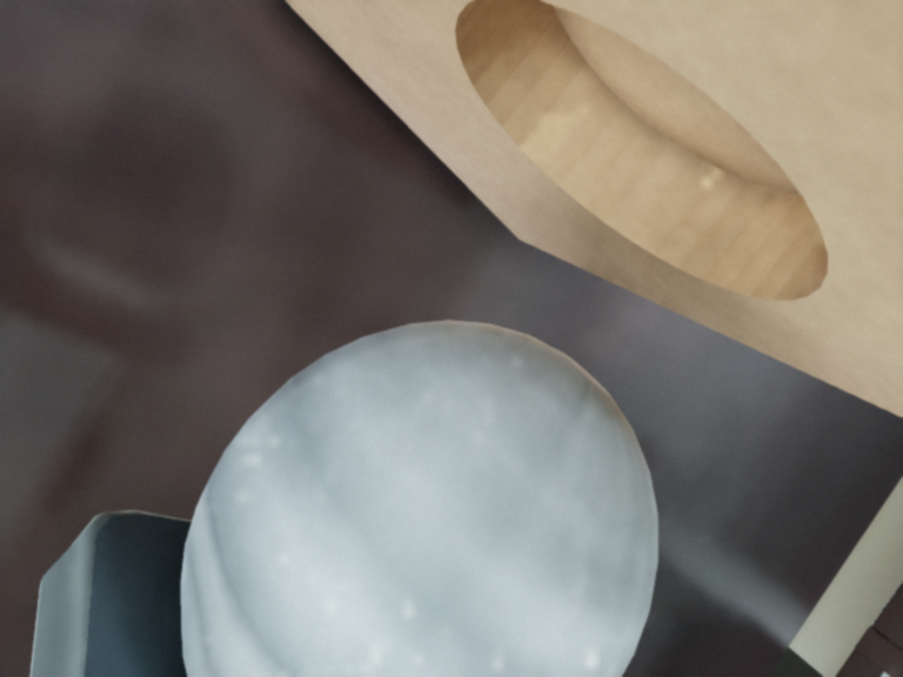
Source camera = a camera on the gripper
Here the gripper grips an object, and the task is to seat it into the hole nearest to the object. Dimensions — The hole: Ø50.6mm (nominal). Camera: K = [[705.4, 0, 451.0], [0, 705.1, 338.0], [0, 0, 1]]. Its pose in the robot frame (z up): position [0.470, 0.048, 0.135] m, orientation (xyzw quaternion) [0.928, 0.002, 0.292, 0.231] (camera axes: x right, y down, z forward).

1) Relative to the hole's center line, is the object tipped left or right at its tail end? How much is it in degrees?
4 deg left

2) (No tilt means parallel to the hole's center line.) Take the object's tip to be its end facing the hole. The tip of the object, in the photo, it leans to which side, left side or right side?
right

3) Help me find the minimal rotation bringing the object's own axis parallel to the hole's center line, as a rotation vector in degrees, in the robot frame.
[-7, 6, -5]

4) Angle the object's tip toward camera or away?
away

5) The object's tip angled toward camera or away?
toward

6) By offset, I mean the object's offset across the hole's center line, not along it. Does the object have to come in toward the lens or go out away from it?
in

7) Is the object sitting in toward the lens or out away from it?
out

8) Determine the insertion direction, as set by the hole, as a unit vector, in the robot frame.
[0.62, 0.78, 0.00]

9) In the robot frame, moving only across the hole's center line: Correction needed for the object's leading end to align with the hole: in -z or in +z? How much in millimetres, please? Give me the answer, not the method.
8 mm -z

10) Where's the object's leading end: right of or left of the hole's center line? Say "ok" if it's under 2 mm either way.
Right

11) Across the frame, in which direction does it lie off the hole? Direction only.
right
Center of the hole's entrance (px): [623, 165]
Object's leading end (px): [586, 374]
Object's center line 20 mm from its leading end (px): [475, 493]
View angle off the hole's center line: 71 deg
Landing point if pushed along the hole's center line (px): [701, 230]
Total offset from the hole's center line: 12 mm
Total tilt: 11 deg
